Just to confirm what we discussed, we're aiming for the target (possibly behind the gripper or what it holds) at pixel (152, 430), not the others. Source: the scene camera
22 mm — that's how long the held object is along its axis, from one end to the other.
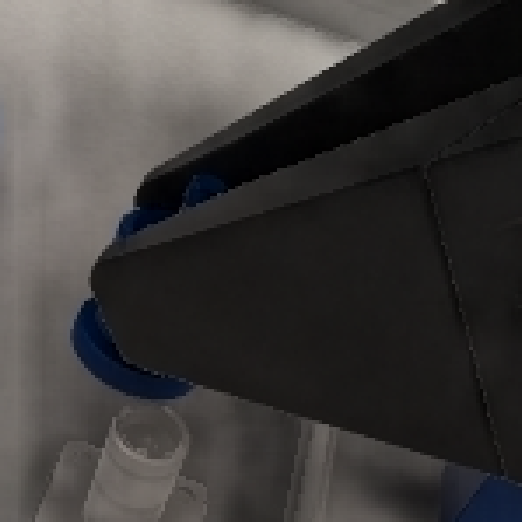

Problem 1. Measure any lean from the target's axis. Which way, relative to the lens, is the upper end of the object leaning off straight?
Away from the lens
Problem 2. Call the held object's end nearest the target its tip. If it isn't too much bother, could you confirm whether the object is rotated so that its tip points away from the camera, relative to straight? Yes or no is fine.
No
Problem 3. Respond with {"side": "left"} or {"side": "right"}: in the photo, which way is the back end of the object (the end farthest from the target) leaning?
{"side": "right"}
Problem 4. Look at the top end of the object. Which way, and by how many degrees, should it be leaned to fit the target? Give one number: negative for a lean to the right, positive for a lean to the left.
+4°
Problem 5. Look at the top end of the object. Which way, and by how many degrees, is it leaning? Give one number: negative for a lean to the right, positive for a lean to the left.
-4°
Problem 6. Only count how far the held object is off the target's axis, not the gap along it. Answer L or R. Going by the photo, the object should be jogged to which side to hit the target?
R
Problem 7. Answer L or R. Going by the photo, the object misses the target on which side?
L
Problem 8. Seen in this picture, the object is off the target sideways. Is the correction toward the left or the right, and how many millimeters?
Toward the right, 4.2 mm
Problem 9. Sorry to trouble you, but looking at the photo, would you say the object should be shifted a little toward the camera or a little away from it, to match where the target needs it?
toward
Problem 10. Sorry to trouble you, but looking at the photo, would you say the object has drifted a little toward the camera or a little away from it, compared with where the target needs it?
away
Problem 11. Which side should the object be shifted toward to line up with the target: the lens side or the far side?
the lens side
